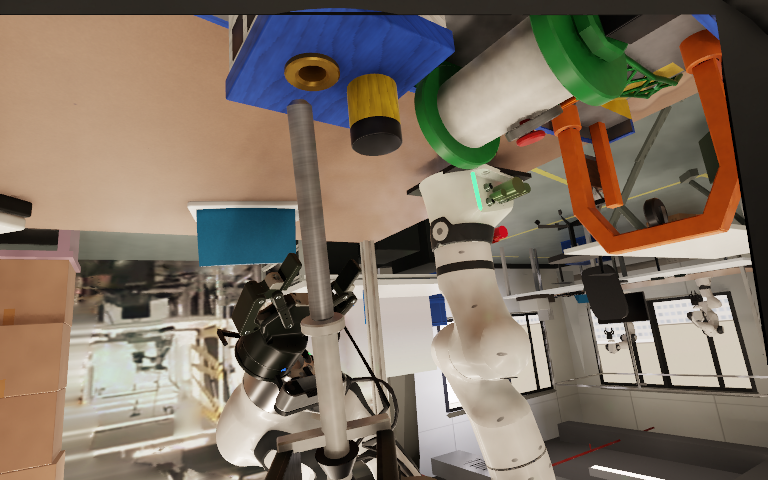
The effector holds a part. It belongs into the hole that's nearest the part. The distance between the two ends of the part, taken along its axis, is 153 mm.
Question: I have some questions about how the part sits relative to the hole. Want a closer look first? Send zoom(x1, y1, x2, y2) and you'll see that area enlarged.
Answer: zoom(210, 30, 370, 190)
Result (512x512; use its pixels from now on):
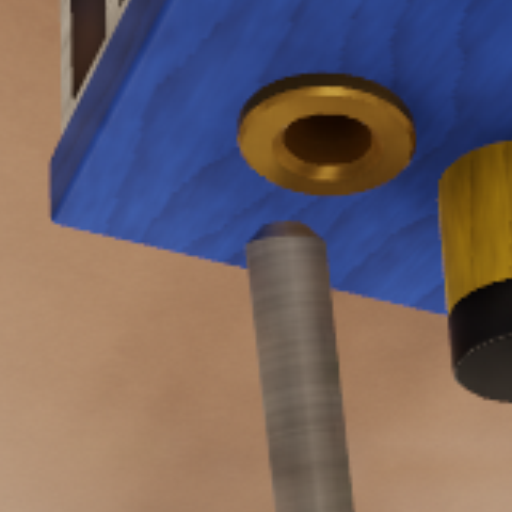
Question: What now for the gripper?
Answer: Swing the part's back end 3° left and 20° towards the camera, pivoting on its leading end. Shift the part 4.8 mm right and 6.2 mm towards the camera. Then push it straight in.
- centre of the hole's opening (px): (328, 148)
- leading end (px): (283, 226)
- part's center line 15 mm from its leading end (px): (300, 378)
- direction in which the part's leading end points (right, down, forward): [-0.09, -0.99, -0.13]
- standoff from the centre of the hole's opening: 4.5 mm
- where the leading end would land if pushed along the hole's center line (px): (281, 185)
